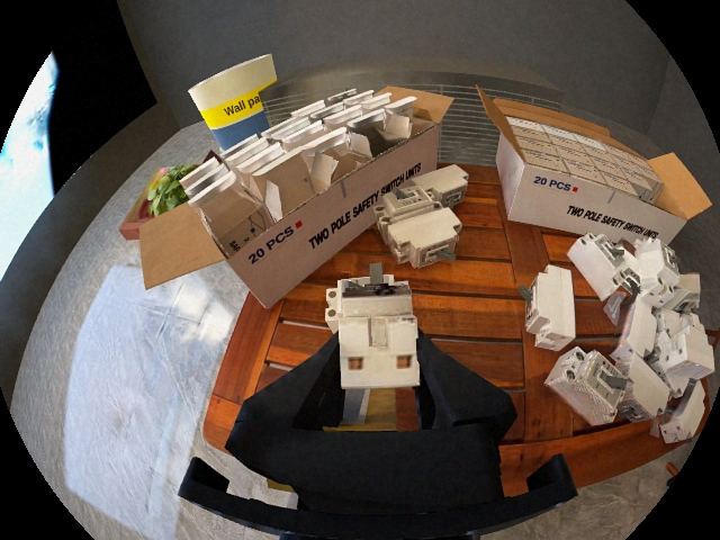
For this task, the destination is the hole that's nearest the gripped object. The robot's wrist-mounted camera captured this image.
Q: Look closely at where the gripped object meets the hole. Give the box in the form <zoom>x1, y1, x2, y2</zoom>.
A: <zoom>220, 180, 560, 520</zoom>
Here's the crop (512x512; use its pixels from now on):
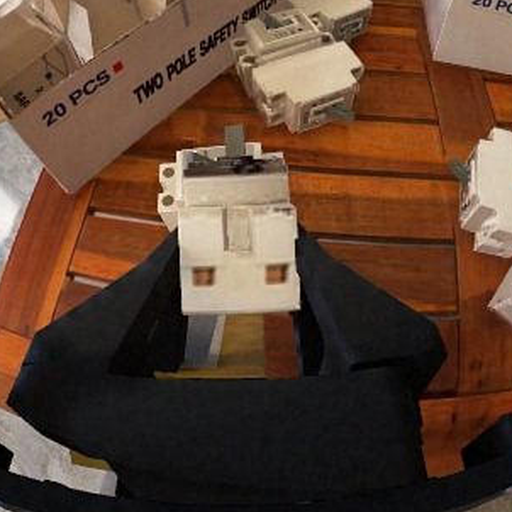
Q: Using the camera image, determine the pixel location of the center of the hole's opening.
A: [175, 325]
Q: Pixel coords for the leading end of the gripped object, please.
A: [242, 281]
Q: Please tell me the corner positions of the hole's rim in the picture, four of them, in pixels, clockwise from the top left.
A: [101, 353], [156, 304], [225, 304], [206, 359]
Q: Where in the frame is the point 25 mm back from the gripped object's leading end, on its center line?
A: [239, 220]
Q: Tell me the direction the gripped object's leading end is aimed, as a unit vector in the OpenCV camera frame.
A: [0.06, 0.99, -0.11]
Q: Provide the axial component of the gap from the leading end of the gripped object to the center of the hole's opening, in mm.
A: 20.8
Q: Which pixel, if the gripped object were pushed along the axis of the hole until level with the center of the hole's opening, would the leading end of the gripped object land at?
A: [244, 330]
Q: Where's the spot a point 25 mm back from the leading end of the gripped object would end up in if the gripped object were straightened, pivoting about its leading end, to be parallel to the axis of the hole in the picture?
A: [240, 220]
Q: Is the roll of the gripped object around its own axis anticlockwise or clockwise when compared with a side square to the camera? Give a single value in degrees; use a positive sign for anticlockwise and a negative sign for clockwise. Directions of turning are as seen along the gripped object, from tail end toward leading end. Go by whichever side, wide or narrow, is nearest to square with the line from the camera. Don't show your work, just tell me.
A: -1
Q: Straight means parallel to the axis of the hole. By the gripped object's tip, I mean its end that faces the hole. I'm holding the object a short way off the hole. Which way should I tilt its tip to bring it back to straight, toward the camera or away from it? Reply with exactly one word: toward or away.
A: toward
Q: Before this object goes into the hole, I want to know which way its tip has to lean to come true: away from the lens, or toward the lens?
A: Toward the lens
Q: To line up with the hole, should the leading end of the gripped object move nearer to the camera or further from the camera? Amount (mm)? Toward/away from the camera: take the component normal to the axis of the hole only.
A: Unclear from this view: probably between 6.0 mm further and 18.0 mm further. A closer look or another angle would help.
